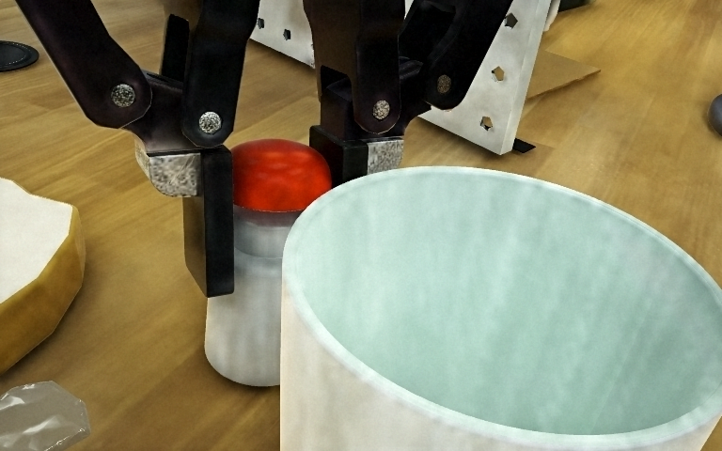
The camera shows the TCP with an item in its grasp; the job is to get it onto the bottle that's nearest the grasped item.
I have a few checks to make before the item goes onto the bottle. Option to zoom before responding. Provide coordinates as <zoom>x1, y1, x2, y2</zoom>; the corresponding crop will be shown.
<zoom>150, 100, 330, 280</zoom>
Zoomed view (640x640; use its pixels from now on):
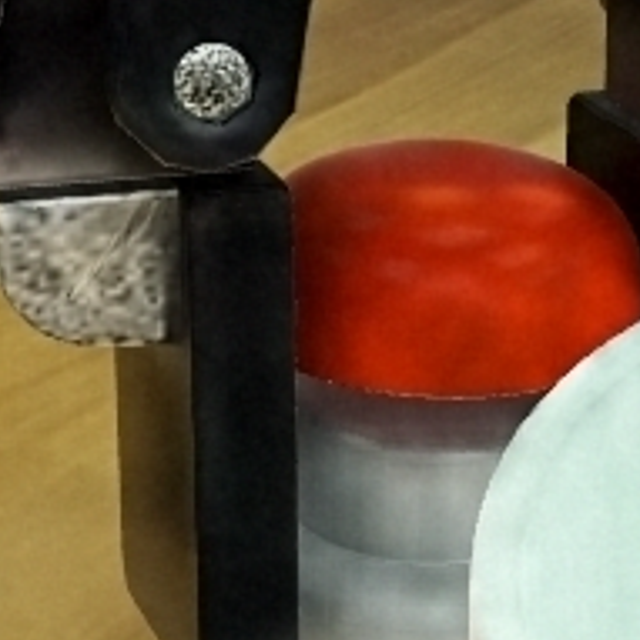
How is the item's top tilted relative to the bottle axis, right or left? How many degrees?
left, 1°
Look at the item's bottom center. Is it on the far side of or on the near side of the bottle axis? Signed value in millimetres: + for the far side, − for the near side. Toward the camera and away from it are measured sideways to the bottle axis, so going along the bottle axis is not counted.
-2
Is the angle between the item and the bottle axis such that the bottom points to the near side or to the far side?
near side
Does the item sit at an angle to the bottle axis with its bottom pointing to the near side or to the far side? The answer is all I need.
near side
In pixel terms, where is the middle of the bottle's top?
(428, 374)
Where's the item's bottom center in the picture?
(440, 321)
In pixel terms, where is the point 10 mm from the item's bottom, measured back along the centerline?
(444, 192)
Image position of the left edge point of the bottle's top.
(278, 365)
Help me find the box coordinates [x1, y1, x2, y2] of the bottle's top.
[282, 304, 572, 451]
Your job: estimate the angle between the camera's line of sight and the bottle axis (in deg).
60°
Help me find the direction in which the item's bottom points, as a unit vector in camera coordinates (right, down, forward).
[-0.08, 0.91, 0.41]
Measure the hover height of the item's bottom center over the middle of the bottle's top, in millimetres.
6 mm
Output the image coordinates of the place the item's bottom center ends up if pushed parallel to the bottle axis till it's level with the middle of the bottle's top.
(436, 390)
